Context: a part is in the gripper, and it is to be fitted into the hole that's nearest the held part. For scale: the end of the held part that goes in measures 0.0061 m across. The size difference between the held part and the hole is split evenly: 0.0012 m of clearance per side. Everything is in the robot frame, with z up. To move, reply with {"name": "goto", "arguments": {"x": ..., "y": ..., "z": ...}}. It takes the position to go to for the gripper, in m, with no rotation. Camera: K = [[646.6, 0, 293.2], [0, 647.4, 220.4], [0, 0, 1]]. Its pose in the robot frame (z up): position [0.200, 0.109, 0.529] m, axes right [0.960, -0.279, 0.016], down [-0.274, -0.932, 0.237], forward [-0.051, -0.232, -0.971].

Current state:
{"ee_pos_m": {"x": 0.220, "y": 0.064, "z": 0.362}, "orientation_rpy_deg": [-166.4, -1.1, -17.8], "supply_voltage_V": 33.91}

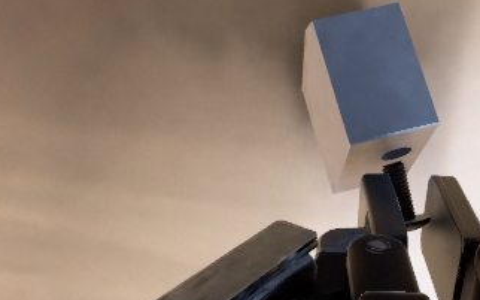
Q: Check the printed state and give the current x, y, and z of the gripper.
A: {"x": 0.220, "y": 0.064, "z": 0.362}
